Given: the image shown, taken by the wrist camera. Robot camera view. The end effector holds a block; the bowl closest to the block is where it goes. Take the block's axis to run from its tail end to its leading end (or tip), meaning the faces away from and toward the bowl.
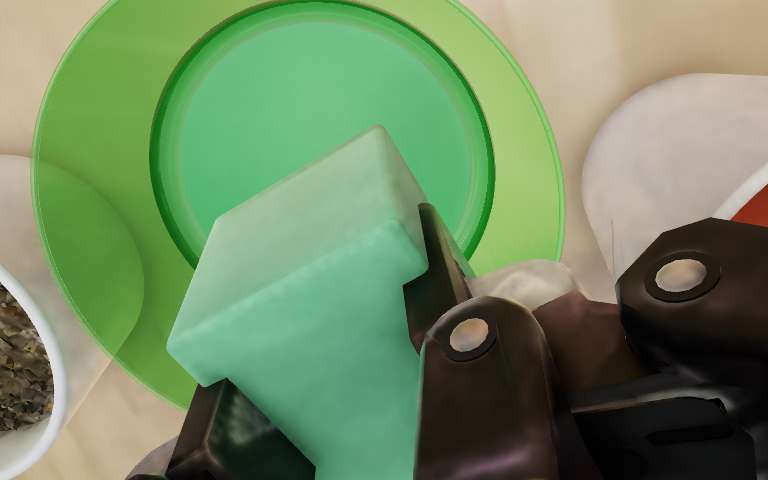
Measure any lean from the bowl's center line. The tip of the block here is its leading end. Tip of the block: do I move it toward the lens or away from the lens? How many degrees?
Away from the lens, 5°
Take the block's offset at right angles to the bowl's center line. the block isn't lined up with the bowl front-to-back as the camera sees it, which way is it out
back, away from the camera
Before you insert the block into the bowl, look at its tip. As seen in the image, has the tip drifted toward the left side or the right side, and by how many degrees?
The left side, 7 degrees
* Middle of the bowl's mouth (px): x=295, y=235
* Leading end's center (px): x=395, y=309
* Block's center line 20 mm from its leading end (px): x=402, y=373
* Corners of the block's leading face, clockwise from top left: x=212, y=217, x=379, y=118, x=544, y=384, x=406, y=447
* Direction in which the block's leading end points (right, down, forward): [-0.05, -0.49, 0.87]
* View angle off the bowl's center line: 25 degrees
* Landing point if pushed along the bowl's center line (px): x=396, y=282
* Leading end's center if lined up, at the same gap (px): x=284, y=258
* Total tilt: 8 degrees
